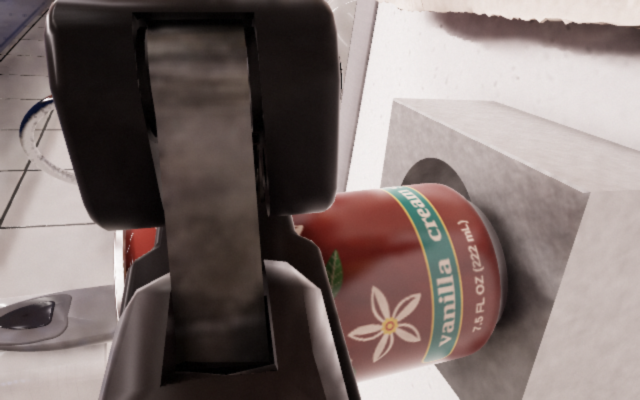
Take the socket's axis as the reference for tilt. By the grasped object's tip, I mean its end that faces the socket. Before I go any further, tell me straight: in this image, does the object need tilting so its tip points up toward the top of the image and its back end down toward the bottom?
No
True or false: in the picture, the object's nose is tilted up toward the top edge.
True
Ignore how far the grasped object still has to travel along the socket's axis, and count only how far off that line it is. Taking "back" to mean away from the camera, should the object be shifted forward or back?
back
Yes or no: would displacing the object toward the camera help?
No
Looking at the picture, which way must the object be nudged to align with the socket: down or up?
Up
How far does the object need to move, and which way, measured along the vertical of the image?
11.5 mm toward the top
